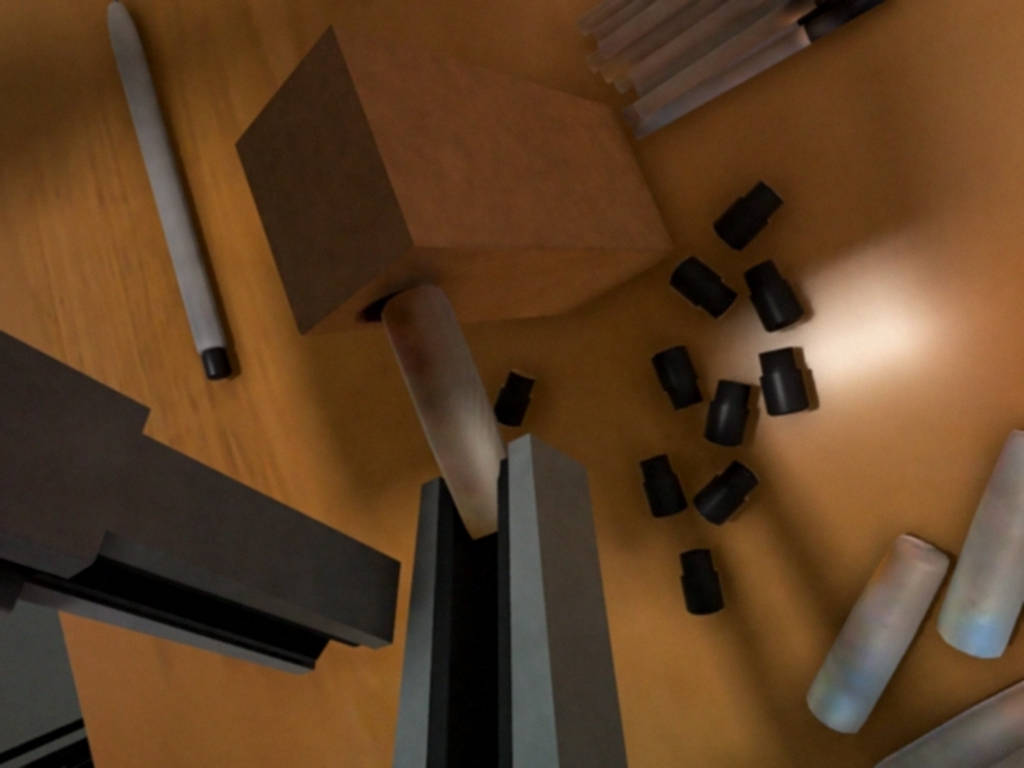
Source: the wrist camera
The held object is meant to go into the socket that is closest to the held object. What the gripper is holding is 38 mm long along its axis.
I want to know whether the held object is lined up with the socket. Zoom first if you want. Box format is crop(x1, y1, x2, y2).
crop(270, 200, 600, 530)
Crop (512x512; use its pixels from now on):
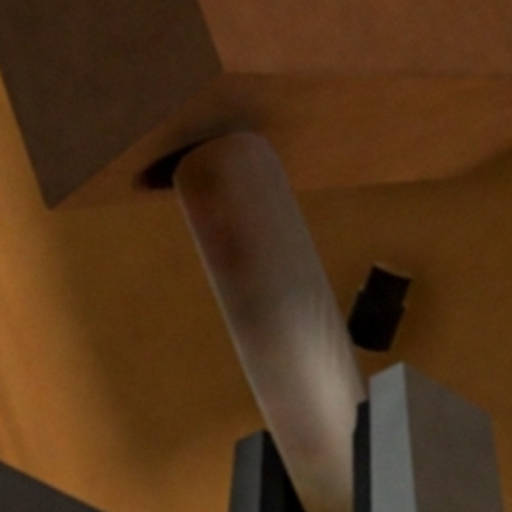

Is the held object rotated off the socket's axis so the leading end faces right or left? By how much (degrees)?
1.1° left

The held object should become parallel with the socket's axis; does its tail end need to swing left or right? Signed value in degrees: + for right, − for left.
-1.1

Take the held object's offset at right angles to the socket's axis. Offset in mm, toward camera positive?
5.1 mm

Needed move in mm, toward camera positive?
-5.1 mm

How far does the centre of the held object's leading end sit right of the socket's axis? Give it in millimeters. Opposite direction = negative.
2.6

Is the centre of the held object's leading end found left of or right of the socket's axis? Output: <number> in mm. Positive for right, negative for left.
2.6
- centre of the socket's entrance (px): x=195, y=164
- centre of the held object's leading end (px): x=218, y=150
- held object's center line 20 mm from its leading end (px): x=290, y=335
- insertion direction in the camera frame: [-0.36, -0.92, 0.15]
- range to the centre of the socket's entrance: 12.4 cm
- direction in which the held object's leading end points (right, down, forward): [-0.37, -0.92, 0.14]
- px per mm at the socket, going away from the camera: 2.9
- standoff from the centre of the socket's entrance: 1.0 mm
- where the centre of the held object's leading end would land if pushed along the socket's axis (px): x=214, y=141
